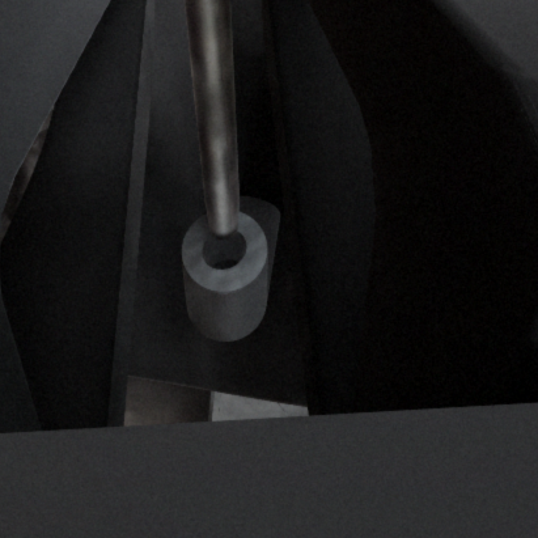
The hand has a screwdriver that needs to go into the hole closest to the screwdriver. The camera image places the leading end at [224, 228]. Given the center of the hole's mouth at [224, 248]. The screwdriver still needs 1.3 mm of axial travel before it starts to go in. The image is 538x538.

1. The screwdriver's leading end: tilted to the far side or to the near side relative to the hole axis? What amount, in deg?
far side, 3°
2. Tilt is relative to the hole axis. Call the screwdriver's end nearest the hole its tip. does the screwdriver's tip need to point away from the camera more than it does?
no
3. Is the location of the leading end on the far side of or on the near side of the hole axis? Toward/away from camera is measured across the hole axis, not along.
far side
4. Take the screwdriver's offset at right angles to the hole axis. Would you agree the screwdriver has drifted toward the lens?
No
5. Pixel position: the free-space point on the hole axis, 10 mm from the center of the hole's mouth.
[223, 220]
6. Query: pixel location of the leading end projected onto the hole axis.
[224, 245]
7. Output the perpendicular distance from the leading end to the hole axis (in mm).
3.0 mm
